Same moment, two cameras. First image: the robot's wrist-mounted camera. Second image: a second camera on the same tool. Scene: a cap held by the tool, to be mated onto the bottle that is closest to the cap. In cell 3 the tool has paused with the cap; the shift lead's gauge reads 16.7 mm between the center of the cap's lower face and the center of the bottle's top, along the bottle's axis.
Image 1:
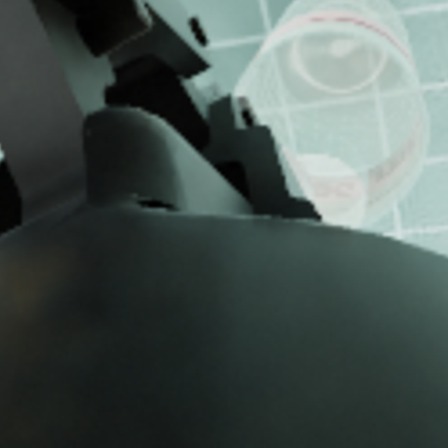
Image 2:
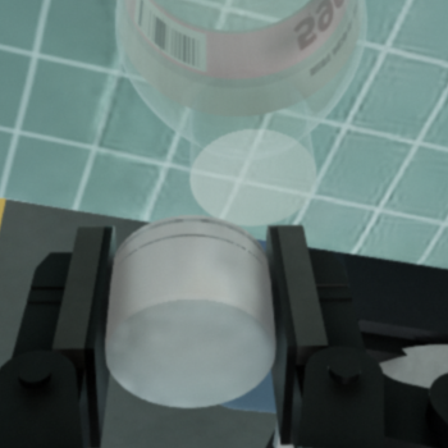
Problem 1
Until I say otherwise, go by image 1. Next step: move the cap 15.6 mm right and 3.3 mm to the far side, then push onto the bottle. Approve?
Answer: Yes. It's already straight, so go ahead.
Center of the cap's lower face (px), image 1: [248, 198]
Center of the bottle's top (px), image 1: [314, 203]
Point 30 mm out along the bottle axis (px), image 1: [305, 252]
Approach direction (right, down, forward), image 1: [0.11, -0.39, 0.91]
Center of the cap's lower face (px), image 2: [190, 272]
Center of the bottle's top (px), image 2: [253, 179]
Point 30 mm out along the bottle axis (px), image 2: [261, 287]
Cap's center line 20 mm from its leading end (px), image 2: [190, 353]
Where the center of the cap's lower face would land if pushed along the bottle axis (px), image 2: [191, 214]
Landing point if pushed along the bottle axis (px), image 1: [257, 174]

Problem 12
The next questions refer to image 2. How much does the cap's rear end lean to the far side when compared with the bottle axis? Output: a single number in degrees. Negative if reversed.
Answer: 0
